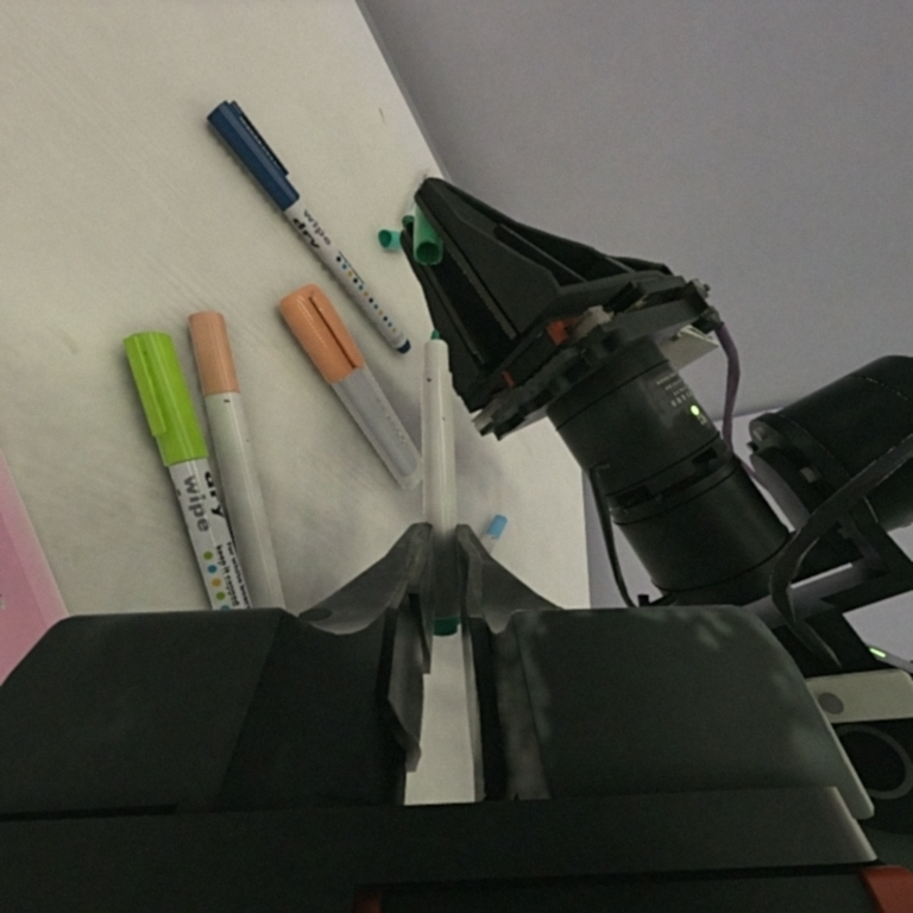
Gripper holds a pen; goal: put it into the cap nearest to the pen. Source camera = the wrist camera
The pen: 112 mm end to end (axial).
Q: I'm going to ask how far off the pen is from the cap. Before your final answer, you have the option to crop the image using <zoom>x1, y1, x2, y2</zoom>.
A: <zoom>320, 180, 540, 400</zoom>
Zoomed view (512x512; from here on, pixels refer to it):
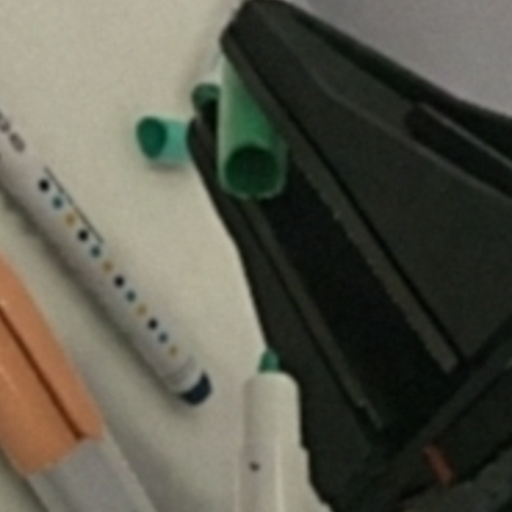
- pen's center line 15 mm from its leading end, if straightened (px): [268, 420]
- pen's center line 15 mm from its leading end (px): [270, 434]
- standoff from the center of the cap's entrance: 35.0 mm

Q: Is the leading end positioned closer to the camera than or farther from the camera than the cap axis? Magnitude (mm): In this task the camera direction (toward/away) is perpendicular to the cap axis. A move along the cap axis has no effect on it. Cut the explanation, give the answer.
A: 7.1 mm farther

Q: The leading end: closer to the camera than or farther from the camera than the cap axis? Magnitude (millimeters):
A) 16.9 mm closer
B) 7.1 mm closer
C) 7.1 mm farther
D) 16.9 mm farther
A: C
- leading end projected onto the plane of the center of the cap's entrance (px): [265, 206]
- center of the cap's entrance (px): [252, 171]
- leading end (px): [267, 350]

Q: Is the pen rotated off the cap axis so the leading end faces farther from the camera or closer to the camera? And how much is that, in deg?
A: 16 degrees closer
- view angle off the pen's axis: 62 degrees
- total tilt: 16 degrees
